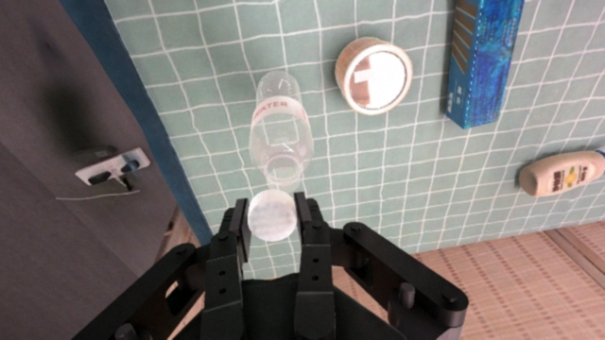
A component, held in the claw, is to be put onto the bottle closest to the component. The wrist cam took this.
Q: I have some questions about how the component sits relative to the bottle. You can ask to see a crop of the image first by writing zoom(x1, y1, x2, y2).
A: zoom(220, 150, 340, 270)
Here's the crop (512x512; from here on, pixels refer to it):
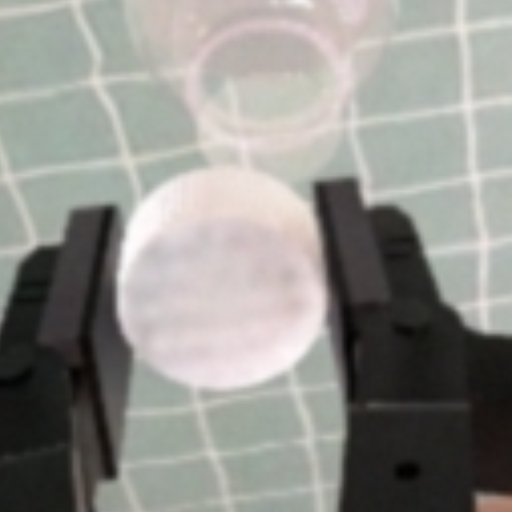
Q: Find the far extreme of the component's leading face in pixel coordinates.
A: [226, 341]
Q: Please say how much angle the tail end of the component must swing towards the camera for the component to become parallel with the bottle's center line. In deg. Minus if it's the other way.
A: -13
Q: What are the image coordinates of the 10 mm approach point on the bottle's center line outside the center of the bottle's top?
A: [272, 166]
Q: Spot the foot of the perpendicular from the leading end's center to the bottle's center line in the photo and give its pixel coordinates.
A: [277, 267]
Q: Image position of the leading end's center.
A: [223, 256]
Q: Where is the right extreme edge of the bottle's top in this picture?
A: [343, 129]
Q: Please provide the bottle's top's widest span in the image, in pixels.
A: 146 px
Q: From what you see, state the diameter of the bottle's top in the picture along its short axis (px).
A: 116 px
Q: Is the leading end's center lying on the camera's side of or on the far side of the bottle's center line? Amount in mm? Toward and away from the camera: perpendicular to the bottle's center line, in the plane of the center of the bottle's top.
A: camera's side, 3 mm
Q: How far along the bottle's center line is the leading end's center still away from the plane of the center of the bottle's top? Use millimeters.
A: 35 mm
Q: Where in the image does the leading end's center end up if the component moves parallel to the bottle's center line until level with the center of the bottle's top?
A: [223, 120]
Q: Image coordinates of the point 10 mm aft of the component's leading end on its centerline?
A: [223, 290]
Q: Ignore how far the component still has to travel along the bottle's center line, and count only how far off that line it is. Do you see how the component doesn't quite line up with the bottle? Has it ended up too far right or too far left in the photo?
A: It's ended up too far left.
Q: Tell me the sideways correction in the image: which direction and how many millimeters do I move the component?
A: Right, 8 mm
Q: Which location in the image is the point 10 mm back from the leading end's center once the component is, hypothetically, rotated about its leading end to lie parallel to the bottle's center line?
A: [223, 303]
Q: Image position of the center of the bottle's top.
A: [270, 131]
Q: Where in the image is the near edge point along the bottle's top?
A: [269, 71]
